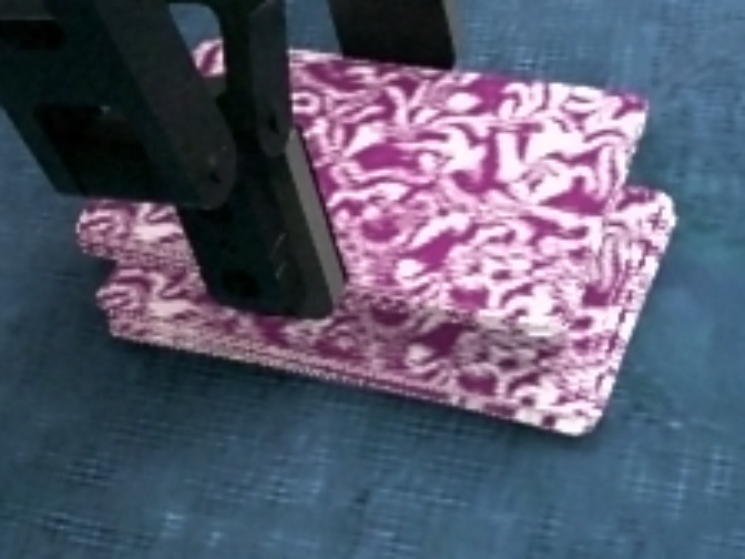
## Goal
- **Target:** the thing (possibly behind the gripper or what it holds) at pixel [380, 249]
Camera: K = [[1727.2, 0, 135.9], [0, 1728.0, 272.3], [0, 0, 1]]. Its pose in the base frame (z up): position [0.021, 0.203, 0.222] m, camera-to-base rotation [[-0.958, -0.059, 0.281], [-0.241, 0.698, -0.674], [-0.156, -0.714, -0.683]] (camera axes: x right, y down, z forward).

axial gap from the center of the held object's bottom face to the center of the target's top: 11.2 mm
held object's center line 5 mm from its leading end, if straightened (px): (360, 163)
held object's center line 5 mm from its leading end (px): (359, 163)

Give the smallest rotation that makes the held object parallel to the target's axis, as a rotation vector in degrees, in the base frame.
[0, -2, 0]
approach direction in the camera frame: [0.16, 0.71, 0.68]

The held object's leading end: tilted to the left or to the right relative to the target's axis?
right
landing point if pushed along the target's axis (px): (366, 229)

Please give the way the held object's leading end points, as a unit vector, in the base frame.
[-0.03, 0.00, -1.00]

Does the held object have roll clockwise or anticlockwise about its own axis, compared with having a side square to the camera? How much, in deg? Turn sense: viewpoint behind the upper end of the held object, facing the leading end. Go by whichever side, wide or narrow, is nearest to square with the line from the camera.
clockwise, 24°
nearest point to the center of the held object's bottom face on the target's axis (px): (376, 203)
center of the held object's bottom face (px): (362, 184)

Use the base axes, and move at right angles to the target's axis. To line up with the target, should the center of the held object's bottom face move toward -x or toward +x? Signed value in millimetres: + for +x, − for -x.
-3.2

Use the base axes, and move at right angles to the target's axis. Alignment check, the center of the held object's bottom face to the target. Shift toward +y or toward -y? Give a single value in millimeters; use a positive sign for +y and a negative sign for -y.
+4.9

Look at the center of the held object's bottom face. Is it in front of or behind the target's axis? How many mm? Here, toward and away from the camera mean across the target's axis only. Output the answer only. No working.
behind, 5.5 mm

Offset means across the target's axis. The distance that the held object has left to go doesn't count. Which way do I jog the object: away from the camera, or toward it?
toward
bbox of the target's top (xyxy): [90, 113, 671, 420]
